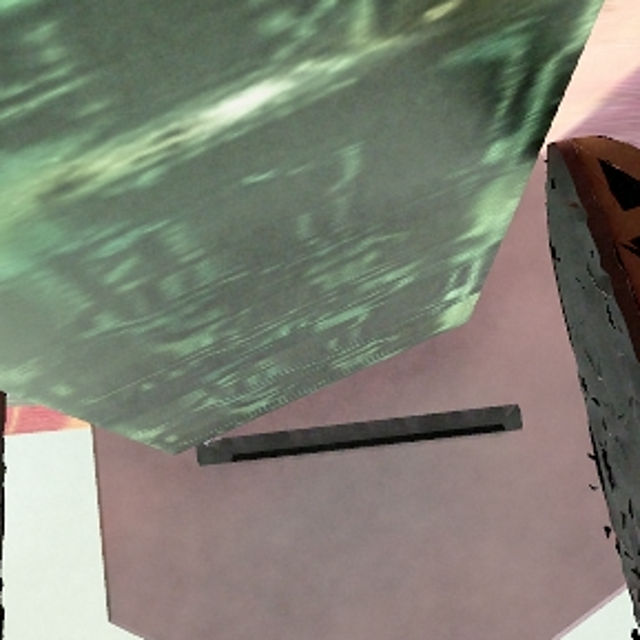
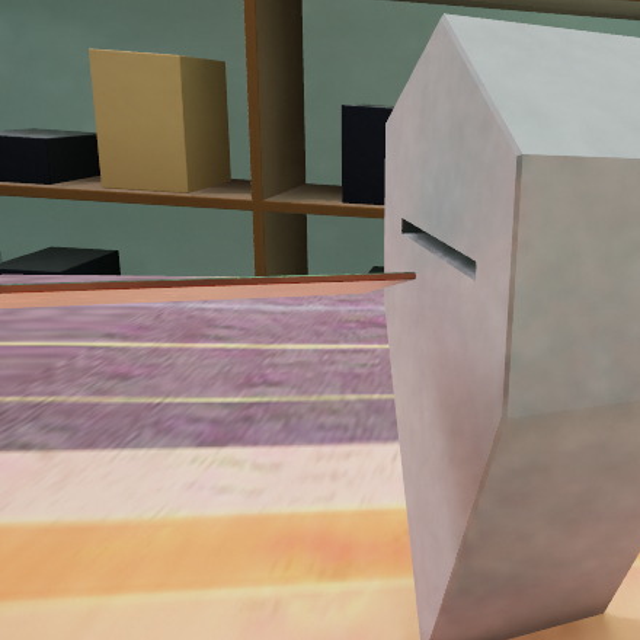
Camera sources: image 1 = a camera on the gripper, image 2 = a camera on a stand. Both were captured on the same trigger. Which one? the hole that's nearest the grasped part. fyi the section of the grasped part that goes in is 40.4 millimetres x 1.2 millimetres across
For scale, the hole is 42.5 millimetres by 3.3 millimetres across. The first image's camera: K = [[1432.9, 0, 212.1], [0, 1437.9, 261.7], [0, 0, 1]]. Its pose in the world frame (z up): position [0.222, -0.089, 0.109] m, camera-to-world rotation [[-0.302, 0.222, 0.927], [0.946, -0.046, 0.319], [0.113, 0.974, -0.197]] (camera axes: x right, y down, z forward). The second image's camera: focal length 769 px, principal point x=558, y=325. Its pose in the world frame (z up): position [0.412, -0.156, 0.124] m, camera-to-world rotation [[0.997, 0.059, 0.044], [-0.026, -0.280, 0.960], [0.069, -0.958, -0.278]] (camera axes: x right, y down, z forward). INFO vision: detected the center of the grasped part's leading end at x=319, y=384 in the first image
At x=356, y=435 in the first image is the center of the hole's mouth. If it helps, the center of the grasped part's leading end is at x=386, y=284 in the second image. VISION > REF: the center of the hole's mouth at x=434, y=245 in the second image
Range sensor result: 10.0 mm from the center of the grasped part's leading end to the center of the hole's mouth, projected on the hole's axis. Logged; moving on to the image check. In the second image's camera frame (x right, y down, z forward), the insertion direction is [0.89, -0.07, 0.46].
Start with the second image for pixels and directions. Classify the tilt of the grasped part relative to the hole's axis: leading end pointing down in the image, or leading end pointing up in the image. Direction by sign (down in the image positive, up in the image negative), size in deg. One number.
0
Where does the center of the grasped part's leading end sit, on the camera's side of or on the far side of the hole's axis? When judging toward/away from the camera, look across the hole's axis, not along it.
camera's side
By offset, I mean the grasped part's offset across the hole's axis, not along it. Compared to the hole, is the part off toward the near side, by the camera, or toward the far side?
Toward the near side, 2 mm.
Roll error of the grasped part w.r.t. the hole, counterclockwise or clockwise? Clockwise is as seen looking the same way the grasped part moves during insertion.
counterclockwise
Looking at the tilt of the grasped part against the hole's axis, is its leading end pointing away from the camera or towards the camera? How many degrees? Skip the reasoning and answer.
2 deg towards
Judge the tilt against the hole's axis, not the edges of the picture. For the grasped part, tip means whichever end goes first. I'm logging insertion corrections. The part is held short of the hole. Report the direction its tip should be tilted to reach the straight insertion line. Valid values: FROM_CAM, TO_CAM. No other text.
FROM_CAM
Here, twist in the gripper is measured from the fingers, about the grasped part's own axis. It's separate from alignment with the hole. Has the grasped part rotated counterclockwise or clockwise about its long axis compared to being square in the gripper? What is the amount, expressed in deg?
18 deg counterclockwise
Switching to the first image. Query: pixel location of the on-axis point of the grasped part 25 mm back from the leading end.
x=309, y=361
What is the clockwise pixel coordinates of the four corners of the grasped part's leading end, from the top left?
x=170, y=447, x=465, y=312, x=469, y=321, x=174, y=456
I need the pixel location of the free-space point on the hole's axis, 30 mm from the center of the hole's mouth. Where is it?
x=344, y=418
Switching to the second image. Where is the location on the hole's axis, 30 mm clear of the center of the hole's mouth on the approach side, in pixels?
x=264, y=249
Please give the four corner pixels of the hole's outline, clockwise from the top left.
x=401, y=217, x=476, y=261, x=475, y=281, x=401, y=233
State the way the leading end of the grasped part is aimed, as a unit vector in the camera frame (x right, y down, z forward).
[0.90, -0.06, 0.44]
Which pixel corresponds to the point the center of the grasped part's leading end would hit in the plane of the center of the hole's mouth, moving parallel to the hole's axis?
x=439, y=281
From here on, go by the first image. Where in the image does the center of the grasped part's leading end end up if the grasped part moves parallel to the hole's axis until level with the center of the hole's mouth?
x=324, y=391
